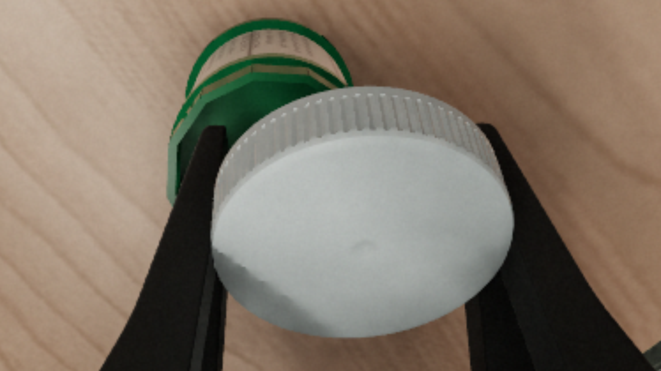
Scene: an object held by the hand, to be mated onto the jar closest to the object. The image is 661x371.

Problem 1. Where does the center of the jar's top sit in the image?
(273, 174)
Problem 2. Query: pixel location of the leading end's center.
(358, 200)
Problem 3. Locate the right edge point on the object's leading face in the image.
(499, 181)
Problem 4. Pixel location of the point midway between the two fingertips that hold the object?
(348, 137)
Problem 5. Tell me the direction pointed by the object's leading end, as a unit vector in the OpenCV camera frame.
[-0.09, -0.58, 0.81]
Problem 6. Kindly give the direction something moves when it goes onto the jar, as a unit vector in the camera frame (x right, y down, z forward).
[-0.13, -0.21, 0.97]
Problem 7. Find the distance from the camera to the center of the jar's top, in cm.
11.4 cm
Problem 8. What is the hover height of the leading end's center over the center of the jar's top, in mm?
16.0 mm
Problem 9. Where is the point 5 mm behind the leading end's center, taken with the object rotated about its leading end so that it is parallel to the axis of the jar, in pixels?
(363, 214)
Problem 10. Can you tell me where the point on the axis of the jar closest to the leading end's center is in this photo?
(274, 215)
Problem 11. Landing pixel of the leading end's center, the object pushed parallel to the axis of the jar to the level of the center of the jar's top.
(345, 162)
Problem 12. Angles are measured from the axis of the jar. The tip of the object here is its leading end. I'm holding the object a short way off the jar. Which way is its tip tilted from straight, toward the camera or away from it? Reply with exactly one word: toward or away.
toward
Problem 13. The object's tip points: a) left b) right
b
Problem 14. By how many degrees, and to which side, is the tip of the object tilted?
5.4° to the right
